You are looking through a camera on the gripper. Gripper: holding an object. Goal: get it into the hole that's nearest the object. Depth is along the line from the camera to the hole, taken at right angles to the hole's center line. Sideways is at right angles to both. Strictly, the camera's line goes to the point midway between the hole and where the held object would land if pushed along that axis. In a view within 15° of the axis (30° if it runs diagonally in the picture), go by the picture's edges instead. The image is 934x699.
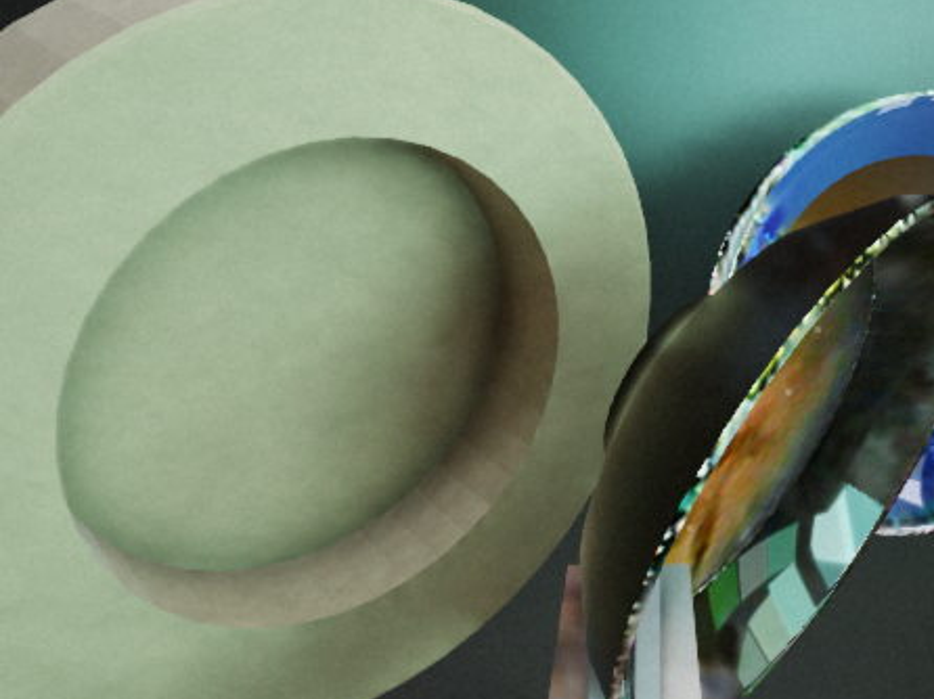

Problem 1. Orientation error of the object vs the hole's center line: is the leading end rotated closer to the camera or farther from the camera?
closer
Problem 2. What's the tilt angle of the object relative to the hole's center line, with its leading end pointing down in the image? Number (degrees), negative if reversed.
-1
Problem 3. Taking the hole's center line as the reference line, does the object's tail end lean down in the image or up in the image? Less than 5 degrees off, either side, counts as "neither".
neither
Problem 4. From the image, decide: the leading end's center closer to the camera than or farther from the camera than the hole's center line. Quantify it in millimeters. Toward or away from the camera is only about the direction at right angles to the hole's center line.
26.7 mm farther
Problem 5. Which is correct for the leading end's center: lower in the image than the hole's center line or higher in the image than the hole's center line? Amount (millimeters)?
26.8 mm higher
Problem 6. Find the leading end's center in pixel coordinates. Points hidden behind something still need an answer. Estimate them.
(671, 383)
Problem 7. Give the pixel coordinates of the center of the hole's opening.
(345, 393)
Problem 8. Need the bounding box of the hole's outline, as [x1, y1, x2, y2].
[56, 138, 558, 627]
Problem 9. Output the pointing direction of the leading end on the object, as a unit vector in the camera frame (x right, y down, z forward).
[-0.76, -0.46, 0.45]
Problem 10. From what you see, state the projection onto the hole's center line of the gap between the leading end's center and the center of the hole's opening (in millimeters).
25.1
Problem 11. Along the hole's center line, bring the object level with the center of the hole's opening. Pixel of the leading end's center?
(567, 323)
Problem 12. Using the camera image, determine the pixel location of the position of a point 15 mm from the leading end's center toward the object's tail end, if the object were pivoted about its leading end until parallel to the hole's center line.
(745, 426)
